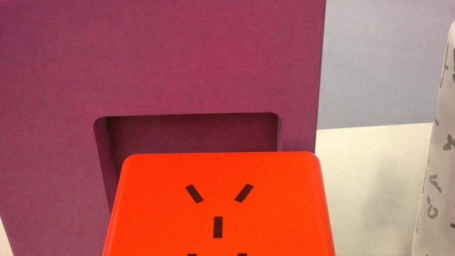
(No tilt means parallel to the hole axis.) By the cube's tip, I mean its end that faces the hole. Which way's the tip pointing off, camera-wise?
Toward the camera.
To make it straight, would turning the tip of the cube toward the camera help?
No
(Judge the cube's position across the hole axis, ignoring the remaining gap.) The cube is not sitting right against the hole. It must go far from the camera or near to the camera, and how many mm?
Near to the camera, by 2.7 mm.
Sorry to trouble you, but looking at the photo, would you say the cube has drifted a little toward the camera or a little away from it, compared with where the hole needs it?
away
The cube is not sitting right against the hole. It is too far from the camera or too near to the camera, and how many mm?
Too far from the camera, by 2.7 mm.
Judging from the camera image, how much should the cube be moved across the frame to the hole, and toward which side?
11.3 mm toward the left
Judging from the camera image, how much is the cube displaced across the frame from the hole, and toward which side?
11.3 mm toward the right
